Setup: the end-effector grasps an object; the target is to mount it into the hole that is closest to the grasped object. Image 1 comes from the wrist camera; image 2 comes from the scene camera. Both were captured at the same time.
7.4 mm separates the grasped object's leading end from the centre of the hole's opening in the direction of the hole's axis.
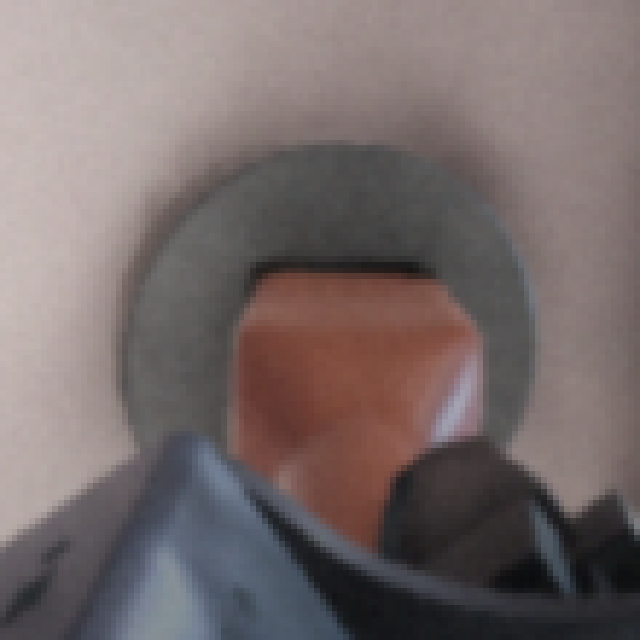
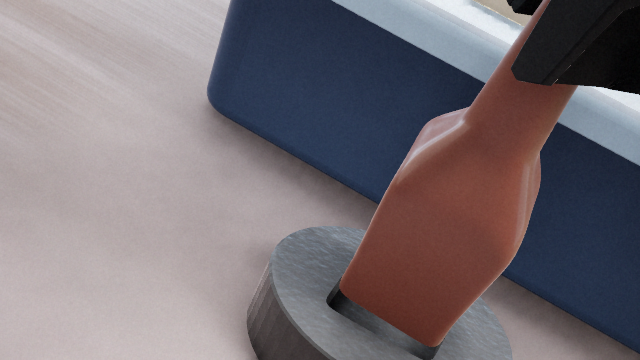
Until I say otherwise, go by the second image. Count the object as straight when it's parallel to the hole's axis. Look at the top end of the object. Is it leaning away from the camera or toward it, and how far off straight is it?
Toward the camera, 13.3 degrees
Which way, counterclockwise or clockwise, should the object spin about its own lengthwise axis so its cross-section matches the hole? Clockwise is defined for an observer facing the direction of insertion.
clockwise
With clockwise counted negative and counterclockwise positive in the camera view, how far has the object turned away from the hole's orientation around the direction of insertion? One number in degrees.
+1.7°
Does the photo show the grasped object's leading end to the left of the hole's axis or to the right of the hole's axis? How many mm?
right, 0.1 mm
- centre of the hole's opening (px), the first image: (340, 355)
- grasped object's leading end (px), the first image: (350, 366)
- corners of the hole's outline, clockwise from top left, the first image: (248, 257), (440, 262), (427, 448), (235, 452)
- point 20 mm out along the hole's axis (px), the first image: (370, 383)
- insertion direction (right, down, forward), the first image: [-0.31, -0.06, 0.95]
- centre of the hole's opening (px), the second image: (393, 305)
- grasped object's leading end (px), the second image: (404, 285)
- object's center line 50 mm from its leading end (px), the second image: (487, 158)
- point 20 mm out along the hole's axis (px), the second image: (424, 249)
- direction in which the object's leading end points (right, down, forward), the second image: [-0.34, 0.68, 0.65]
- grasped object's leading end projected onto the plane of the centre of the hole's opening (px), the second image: (393, 306)
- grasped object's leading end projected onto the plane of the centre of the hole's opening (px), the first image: (339, 356)
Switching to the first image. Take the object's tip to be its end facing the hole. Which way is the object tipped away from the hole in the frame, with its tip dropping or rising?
rising
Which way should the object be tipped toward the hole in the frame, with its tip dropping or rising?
dropping
